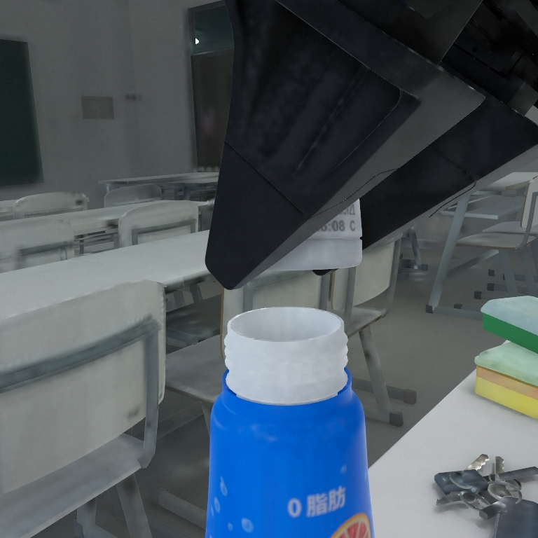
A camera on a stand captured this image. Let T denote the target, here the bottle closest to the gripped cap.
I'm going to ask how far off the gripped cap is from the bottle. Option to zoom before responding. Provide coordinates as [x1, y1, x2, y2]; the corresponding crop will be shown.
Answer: [190, 180, 400, 390]
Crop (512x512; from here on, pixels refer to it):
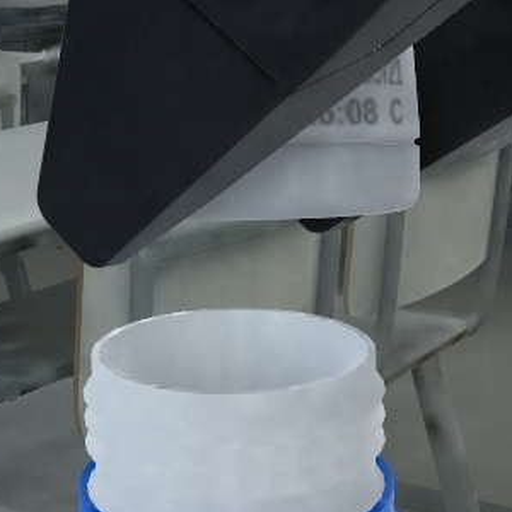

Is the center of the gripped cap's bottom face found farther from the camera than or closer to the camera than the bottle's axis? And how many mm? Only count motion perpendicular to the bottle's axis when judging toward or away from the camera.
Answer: Farther, 2.5 mm

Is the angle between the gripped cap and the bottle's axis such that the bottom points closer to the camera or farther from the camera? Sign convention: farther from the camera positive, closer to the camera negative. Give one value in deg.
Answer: -9.4
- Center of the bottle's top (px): (232, 348)
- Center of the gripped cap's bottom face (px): (237, 209)
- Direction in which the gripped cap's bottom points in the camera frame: [0.02, 1.00, 0.06]

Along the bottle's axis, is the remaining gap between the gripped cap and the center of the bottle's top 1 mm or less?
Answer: No
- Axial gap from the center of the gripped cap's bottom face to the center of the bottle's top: 15.7 mm
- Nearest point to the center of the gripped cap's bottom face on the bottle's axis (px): (230, 214)
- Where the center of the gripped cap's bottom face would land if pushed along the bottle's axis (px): (240, 341)
